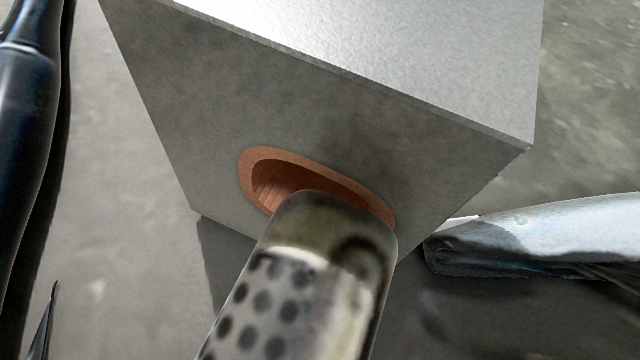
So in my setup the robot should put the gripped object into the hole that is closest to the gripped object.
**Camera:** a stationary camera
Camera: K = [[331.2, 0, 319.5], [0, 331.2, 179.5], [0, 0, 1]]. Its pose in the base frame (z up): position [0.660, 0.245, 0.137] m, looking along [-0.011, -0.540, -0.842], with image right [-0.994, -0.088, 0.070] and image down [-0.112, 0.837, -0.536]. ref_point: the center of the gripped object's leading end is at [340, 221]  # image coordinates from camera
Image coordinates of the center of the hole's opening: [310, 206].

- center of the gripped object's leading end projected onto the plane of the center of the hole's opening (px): [342, 215]
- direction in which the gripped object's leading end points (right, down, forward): [0.38, -0.76, 0.52]
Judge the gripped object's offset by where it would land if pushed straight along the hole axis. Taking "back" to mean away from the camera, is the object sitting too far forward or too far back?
too far forward
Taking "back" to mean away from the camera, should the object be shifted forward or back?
back
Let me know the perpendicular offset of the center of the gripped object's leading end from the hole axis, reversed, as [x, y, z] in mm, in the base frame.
[9.1, -2.9, -1.9]
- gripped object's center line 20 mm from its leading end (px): [311, 289]
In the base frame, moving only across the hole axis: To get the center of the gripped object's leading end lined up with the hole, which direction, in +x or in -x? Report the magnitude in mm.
9.1 mm +x
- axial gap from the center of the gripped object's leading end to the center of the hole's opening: 1.8 mm
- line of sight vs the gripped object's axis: 63 degrees
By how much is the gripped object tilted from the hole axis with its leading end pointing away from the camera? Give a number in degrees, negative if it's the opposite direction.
0
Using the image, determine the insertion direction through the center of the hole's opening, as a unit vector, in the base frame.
[-0.30, -0.95, 0.00]
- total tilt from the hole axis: 0 degrees
